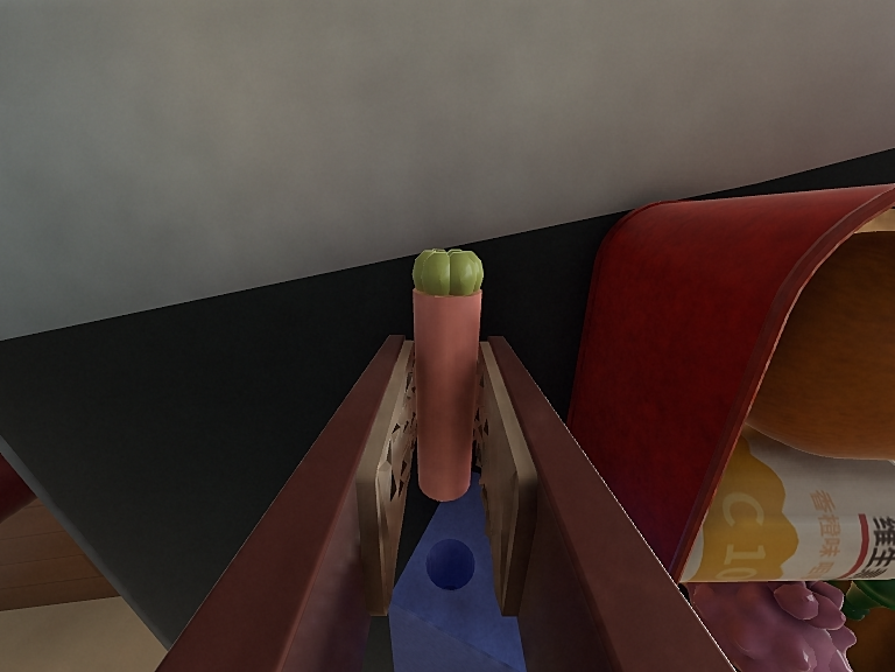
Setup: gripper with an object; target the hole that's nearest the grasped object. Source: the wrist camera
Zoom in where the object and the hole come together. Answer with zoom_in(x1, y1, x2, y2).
zoom_in(260, 232, 700, 672)
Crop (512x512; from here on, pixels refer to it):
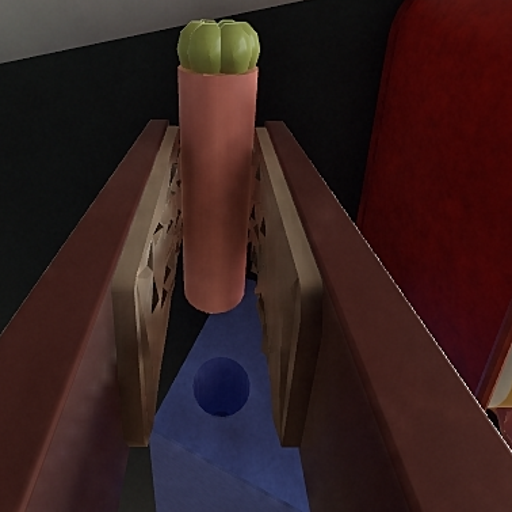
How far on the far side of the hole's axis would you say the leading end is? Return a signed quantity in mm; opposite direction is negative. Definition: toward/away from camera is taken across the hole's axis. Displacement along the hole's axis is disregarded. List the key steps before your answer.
Leading end at (214, 293), hole at (221, 384)
Gap along the axis ≈ 31.0 mm
Pushed straight in, it lands at (214, 392)
Its miss has a component of 8.2 px nearer to the camera
Scale that way ≈ 4.33 px/mm
Offset = 8.2 / 4.33 = 1.9 mm
Final answer: -1.9
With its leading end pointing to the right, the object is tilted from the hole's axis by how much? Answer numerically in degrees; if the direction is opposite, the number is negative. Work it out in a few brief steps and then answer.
Leading end at (214, 293)
50 mm back along its center line: (218, 54)
If it were straight, that would be at (214, 55)
The difference has a component of 3.8 px to the right
At about 6.16 px/mm, that's 3.8 / 6.16 = 0.6 mm
Its rear end leans asin(0.6 / 50) = 1° that way, so its leading end points to the left
Final answer: -1
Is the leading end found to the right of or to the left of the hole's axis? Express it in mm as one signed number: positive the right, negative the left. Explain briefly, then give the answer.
Leading end at (214, 293), hole at (221, 384)
Gap along the axis ≈ 31.0 mm
Pushed straight in, it lands at (214, 392)
Its miss has a component of 7.1 px to the left
Scale that way ≈ 4.11 px/mm
Offset = 7.1 / 4.11 = 1.7 mm
Final answer: -1.7
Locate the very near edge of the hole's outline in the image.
(221, 417)
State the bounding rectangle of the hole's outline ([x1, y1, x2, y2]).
[192, 357, 249, 416]
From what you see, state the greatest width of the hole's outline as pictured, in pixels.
60
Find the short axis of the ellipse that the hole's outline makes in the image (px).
57
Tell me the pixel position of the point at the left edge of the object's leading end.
(184, 292)
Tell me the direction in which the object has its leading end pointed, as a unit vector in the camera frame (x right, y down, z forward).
[-0.02, 0.94, 0.34]
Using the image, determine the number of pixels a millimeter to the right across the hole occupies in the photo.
4.1
